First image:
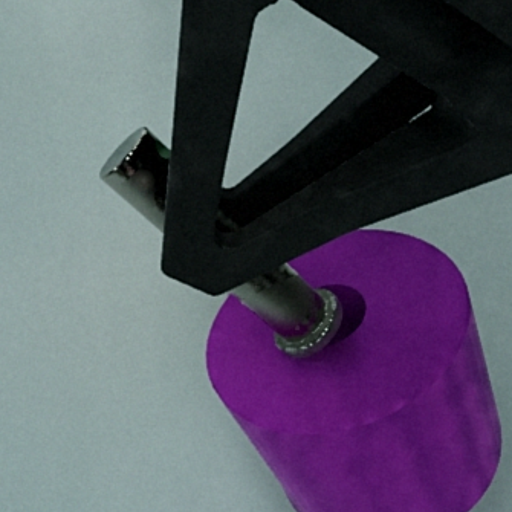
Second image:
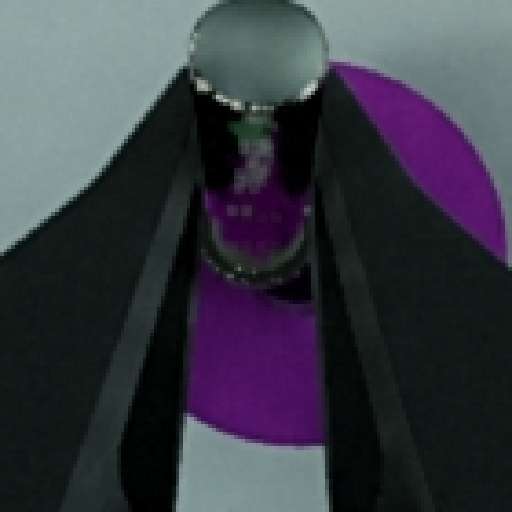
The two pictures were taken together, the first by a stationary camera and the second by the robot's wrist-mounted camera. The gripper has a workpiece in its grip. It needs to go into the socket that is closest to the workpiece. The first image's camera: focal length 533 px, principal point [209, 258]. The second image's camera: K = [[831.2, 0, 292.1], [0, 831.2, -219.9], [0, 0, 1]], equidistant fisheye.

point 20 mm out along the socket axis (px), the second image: [307, 257]
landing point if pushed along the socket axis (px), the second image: [257, 236]
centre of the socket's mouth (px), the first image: [324, 314]

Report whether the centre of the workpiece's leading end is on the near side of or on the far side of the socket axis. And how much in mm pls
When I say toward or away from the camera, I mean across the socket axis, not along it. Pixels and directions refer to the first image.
7.2 mm to the near side

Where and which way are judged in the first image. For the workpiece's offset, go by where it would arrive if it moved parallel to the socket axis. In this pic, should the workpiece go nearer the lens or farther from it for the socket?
Farther
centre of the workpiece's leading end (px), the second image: [257, 236]
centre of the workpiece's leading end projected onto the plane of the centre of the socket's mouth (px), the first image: [317, 338]
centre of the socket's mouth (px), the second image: [303, 254]

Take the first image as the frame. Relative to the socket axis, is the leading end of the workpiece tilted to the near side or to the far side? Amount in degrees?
4° to the near side

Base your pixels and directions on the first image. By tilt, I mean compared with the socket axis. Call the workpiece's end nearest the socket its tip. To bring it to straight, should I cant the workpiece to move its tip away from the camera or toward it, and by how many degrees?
Tip away from the camera, 4°
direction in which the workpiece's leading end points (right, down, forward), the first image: [0.68, 0.60, 0.42]
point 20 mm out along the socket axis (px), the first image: [298, 260]
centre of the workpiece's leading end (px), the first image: [311, 326]
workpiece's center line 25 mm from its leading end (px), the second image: [257, 185]
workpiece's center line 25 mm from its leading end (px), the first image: [247, 267]
